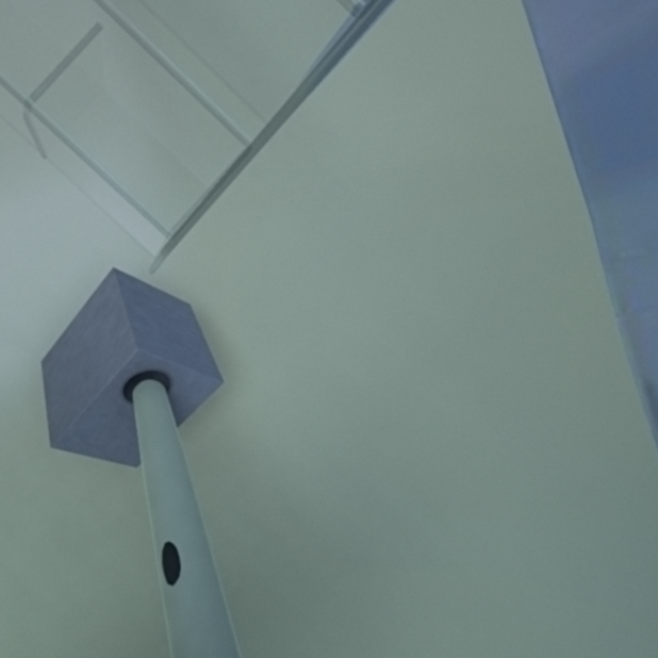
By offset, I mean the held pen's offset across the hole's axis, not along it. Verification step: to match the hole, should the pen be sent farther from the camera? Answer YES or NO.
YES
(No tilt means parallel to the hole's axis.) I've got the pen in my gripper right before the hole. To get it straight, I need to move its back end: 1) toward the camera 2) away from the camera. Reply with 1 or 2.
2
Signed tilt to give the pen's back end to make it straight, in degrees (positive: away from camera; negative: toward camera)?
+13.2°
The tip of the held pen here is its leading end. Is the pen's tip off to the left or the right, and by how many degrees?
The right, 2.7°
